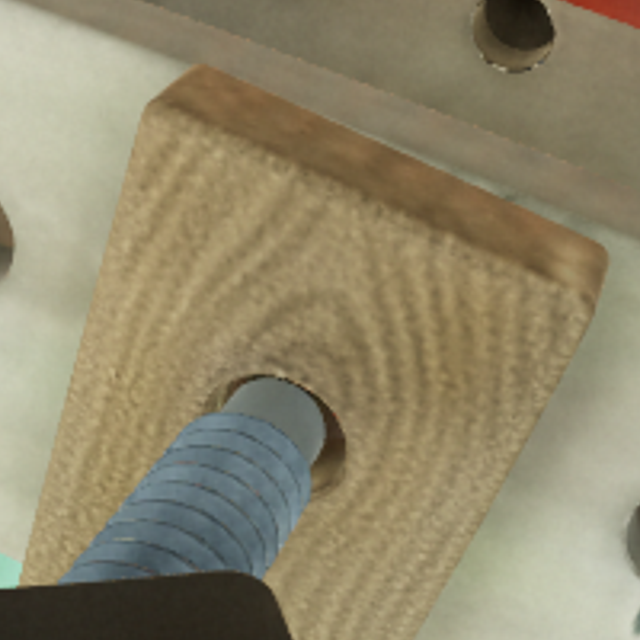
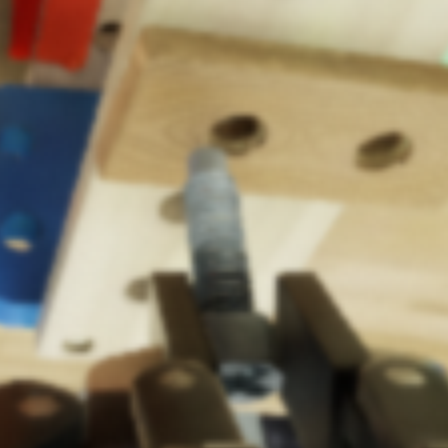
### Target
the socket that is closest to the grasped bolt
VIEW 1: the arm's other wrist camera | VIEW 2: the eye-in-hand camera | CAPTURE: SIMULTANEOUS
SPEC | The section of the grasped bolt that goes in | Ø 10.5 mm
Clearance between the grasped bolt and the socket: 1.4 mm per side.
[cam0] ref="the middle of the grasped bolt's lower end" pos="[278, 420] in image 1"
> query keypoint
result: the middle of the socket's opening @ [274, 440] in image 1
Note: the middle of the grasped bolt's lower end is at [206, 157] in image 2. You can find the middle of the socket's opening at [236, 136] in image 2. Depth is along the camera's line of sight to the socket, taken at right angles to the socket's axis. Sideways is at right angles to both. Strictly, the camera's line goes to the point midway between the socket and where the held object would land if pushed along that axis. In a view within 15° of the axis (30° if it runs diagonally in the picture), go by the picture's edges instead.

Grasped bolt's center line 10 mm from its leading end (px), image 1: [232, 486]
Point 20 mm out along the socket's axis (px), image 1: [184, 580]
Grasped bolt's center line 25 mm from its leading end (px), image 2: [218, 256]
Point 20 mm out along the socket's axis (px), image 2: [254, 209]
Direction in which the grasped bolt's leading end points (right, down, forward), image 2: [-0.01, -0.79, 0.62]
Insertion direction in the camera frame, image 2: [-0.07, -0.79, 0.61]
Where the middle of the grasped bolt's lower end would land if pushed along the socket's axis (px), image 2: [200, 130]
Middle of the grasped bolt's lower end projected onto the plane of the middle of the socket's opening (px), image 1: [309, 371]
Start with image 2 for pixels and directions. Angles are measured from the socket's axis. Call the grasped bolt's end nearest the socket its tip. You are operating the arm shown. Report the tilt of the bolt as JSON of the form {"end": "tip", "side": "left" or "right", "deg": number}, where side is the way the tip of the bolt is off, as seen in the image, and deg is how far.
{"end": "tip", "side": "right", "deg": 3}
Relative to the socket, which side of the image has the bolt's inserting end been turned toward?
Right
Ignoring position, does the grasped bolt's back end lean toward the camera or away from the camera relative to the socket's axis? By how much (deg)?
1 degree toward
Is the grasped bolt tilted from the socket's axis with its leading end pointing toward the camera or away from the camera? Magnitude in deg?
1 degree away
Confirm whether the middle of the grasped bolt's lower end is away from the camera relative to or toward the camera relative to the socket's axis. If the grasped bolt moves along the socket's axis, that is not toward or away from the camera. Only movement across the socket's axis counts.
Toward
